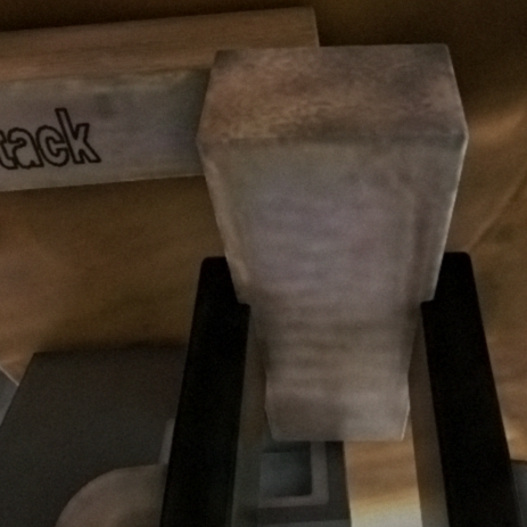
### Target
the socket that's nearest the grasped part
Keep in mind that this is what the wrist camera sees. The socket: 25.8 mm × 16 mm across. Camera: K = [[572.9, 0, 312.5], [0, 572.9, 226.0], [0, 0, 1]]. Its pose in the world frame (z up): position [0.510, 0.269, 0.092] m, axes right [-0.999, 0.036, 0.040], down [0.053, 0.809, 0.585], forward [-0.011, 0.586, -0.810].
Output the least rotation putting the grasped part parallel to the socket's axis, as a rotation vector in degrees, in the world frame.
[14, 0, -1]

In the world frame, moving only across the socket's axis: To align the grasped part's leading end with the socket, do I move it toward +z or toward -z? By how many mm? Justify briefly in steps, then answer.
Move to the right ≈ -19.2 mm, along [-1.00, 0.00, -0.08]
Move further from the camera ≈ -7.1 mm, along [0.08, 0.00, -1.00]
z: -19.2 × -0.08 + -7.1 × -1.0 = 8.6 mm
Final answer: +z, 8.6 mm

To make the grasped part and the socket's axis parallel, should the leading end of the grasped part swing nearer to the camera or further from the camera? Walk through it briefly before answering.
Leading end at (337, 404)
50 mm back along its center line: (334, 247)
If it were straight, that would be at (333, 188)
The difference has a component of 50.0 px nearer to the camera
At about 4.22 px/mm, that's 50.0 / 4.22 = 11.8 mm
Its tail end leans asin(11.8 / 50) = 14° that way, so its leading end points further from the camera
Final answer: Nearer

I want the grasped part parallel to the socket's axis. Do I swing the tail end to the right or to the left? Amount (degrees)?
Right, 2°

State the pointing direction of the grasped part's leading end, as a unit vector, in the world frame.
[-0.02, 0.97, -0.24]

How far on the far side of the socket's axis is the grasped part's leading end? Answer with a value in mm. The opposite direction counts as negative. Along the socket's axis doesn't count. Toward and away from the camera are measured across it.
7.1

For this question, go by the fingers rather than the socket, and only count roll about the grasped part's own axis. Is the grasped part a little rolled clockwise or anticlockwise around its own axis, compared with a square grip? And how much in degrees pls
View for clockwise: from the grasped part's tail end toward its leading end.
0°

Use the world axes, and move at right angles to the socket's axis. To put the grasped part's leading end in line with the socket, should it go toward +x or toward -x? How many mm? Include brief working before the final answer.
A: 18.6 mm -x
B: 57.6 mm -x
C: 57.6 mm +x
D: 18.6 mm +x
Move to the right ≈ -19.2 mm, along [-1.00, 0.00, -0.08]
Move further from the camera ≈ -7.1 mm, along [0.08, 0.00, -1.00]
x: -19.2 × -1.0 + -7.1 × 0.08 = 18.6 mm
Final answer: D

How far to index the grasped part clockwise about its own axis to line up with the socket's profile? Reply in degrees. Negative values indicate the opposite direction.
-4

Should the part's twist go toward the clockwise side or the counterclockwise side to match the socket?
counterclockwise

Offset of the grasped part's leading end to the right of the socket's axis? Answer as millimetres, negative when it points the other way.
19.2

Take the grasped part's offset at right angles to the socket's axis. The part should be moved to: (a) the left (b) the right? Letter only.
a

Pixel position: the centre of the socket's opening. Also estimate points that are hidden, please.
(242, 458)

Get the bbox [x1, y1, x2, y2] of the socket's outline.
[166, 417, 312, 503]

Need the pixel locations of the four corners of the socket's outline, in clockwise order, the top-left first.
(179, 425), (309, 417), (312, 495), (166, 503)

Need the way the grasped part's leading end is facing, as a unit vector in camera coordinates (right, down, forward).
[0.04, 0.65, 0.76]

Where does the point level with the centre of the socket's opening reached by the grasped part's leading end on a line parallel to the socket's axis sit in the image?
(337, 413)

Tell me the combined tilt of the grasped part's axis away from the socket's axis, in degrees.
14°
